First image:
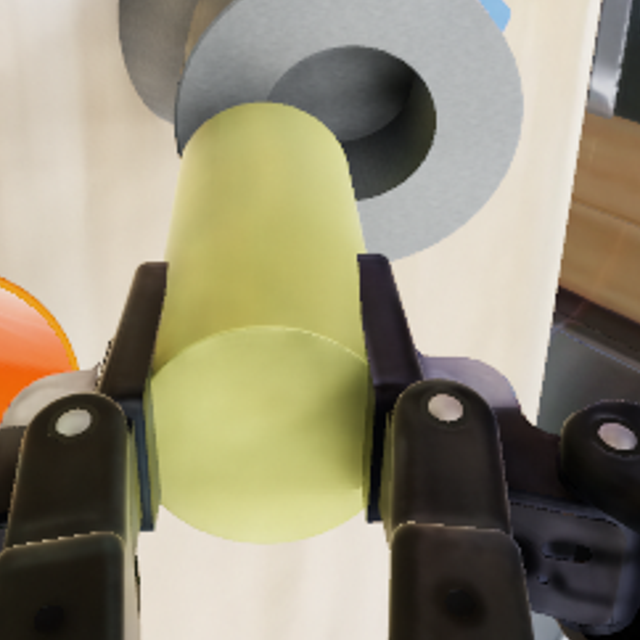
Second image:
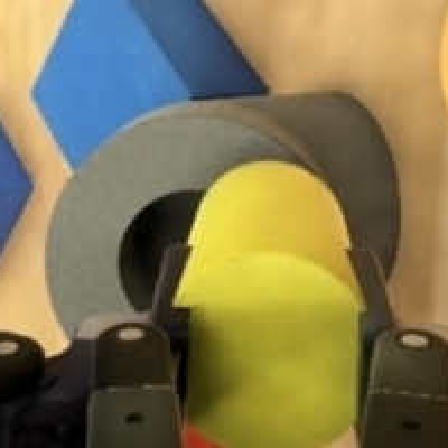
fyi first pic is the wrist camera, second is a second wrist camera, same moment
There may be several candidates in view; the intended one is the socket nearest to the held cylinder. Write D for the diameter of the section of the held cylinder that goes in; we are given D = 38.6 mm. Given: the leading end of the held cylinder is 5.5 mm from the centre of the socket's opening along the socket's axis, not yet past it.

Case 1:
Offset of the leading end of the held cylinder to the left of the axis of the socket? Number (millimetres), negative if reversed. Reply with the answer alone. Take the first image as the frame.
20.3

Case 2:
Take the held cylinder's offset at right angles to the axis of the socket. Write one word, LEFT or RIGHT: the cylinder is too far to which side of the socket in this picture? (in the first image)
LEFT

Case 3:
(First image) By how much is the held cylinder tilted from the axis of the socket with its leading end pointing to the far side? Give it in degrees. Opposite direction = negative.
3

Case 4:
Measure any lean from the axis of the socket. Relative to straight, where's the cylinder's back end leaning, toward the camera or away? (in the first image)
It's leaning toward the camera.

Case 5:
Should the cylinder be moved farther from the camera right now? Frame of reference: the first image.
No

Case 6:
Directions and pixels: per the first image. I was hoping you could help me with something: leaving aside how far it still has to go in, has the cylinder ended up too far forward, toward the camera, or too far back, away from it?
back

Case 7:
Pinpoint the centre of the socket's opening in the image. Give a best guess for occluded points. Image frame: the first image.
[349, 126]

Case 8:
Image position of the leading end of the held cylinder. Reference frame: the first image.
[263, 179]

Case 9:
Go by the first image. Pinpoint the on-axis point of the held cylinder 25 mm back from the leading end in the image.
[263, 243]

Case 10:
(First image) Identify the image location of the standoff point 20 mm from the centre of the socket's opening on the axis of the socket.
[358, 173]

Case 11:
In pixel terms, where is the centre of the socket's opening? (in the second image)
[193, 265]

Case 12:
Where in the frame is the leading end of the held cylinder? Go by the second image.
[269, 235]

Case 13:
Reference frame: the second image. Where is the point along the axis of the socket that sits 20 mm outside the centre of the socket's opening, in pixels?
[186, 287]

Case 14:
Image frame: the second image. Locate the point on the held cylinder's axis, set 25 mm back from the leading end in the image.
[269, 266]

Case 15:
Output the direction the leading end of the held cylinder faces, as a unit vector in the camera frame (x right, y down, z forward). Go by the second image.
[0.07, -0.15, 0.99]

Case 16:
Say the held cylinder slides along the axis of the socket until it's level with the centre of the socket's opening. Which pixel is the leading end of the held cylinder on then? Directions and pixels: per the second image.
[269, 230]

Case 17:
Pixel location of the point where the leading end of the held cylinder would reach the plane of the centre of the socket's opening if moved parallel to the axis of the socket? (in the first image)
[263, 166]

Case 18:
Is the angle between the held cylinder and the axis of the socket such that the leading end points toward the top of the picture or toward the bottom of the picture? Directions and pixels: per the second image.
up

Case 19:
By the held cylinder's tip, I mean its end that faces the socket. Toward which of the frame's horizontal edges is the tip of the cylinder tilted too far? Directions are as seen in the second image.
Toward the top edge
